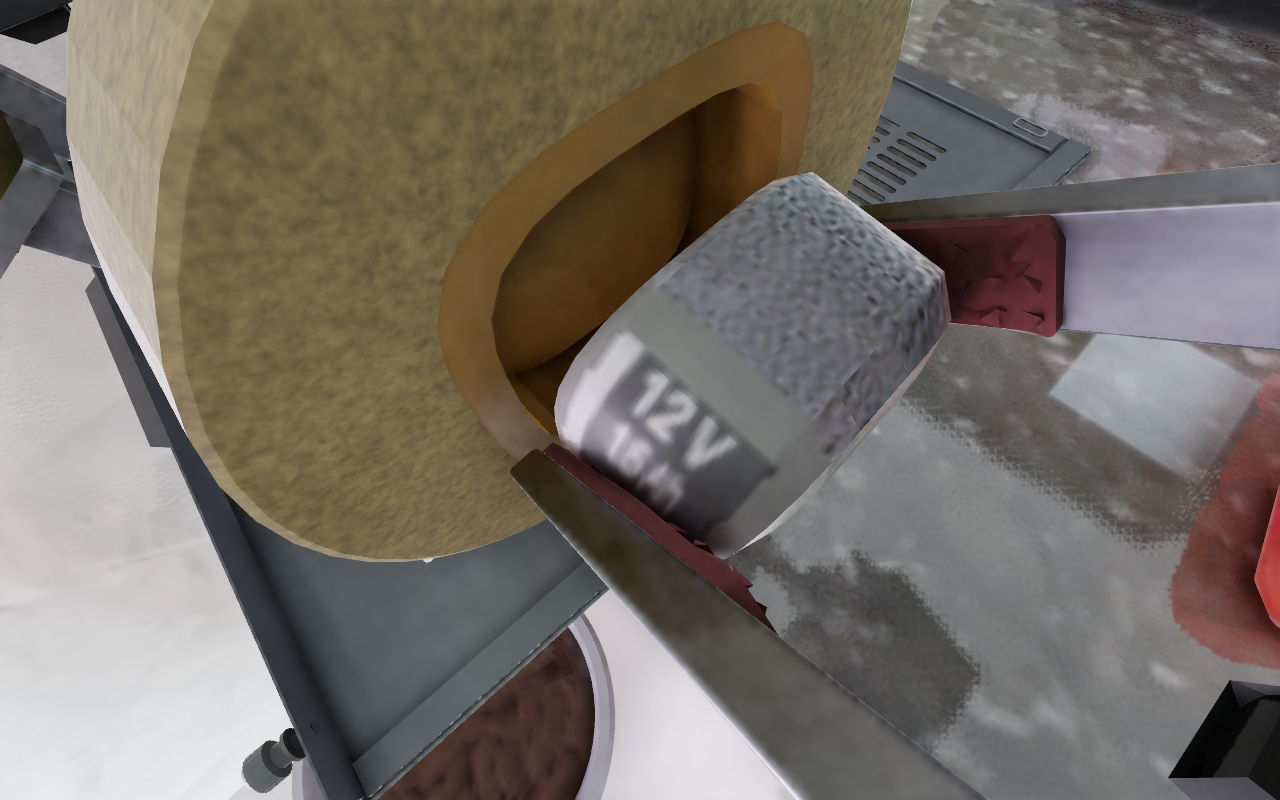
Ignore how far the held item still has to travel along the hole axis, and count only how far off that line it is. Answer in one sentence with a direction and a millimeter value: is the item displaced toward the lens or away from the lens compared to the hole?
It is displaced 3.4 mm away from the lens.
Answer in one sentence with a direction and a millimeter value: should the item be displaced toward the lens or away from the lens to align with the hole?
It should be displaced 3.4 mm toward the lens.
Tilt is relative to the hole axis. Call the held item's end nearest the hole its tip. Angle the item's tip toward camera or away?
away
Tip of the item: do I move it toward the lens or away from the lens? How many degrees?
Away from the lens, 11°
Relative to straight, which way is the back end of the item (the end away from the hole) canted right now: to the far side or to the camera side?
Far side
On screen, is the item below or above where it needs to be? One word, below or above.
below
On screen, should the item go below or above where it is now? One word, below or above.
above
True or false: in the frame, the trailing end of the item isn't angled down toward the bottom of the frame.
False
